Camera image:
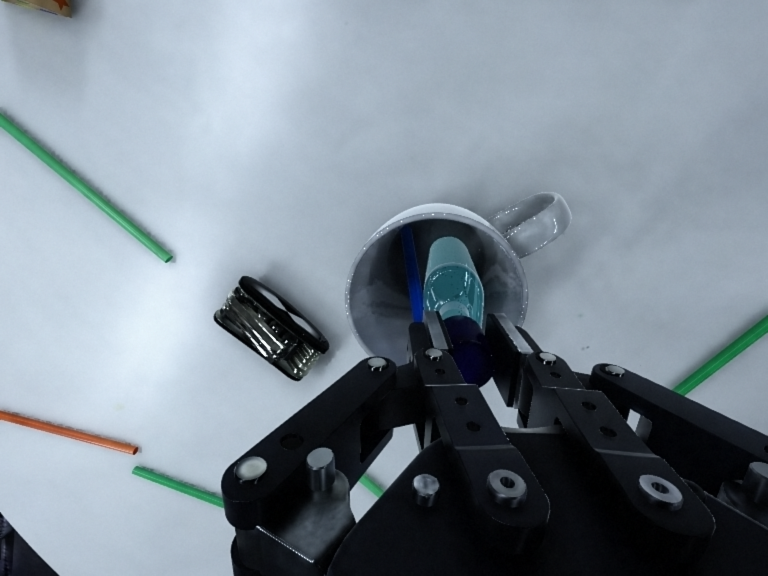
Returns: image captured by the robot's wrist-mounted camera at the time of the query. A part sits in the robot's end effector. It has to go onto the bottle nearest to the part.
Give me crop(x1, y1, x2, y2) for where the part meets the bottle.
crop(410, 260, 520, 370)
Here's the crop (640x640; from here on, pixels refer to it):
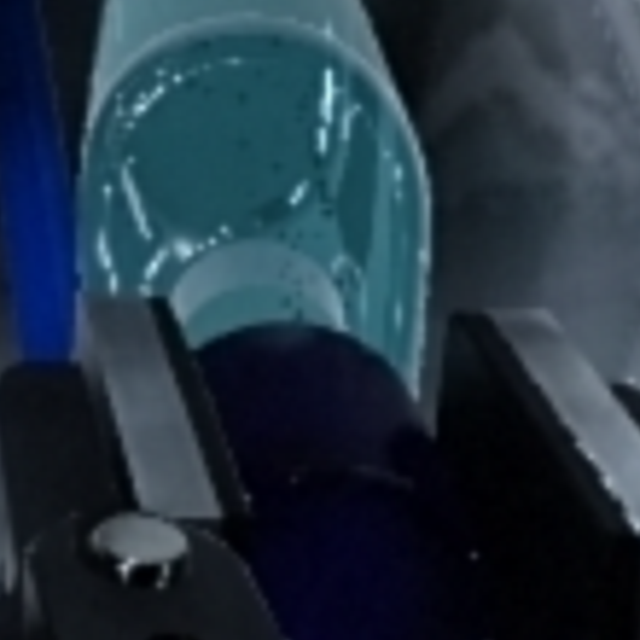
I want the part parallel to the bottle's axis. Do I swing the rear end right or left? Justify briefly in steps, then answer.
Leading end at (279, 448)
20 mm back along its center line: (314, 577)
If it were straight, that would be at (291, 570)
The difference has a component of 21.9 px right
At about 14.34 px/mm, that's 21.9 / 14.34 = 1.5 mm
Its rear end leans asin(1.5 / 20) = 4° that way, so its leading end points left
So: left
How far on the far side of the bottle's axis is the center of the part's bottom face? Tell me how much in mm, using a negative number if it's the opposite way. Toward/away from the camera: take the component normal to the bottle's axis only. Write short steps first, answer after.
Leading end at (279, 448), bottle at (255, 324)
Gap along the axis ≈ 19.3 mm
Pushed straight on, it lands at (269, 352)
Its miss has a component of 29.0 px farther from the camera
Scale that way ≈ 10.57 px/mm
Offset = 29.0 / 10.57 = 2.7 mm
So: 2.7
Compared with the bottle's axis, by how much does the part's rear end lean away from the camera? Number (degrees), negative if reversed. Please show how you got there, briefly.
Leading end at (279, 448)
20 mm back along its center line: (314, 577)
If it were straight, that would be at (291, 570)
The difference has a component of 8.4 px farther from the camera
At about 12.59 px/mm, that's 8.4 / 12.59 = 0.7 mm
Its rear end leans asin(0.7 / 20) = 2° that way, so its leading end points closer to the camera
So: 2
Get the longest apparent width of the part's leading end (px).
285
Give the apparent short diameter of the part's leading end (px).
251
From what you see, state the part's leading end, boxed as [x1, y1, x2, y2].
[137, 319, 421, 571]
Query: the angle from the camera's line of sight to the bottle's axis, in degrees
22
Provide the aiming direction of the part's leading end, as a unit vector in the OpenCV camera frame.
[0.06, -0.34, 0.94]
